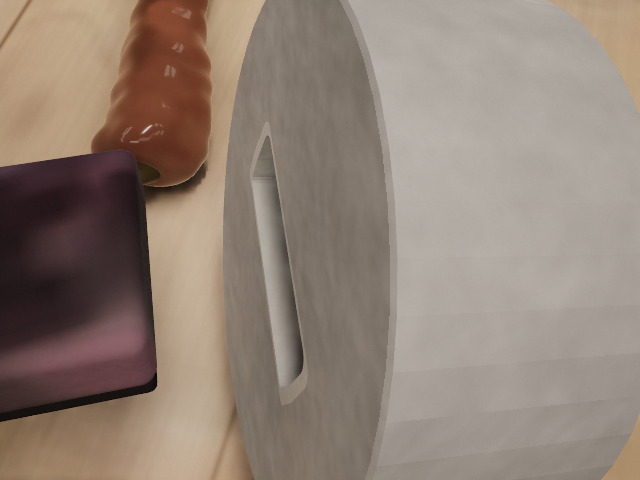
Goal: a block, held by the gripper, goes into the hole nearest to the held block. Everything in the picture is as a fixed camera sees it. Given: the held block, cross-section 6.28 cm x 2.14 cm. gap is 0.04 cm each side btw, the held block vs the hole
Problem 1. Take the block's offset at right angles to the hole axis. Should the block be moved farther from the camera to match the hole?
No

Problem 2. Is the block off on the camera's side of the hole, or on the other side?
the other side

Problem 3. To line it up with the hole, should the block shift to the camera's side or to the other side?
the camera's side

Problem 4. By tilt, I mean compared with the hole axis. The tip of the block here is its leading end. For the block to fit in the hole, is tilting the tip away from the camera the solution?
Yes

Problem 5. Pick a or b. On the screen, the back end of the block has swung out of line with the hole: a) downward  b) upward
a

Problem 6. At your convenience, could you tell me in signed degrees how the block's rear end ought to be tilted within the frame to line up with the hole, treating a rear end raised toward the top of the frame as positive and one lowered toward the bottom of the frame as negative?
+9.0°
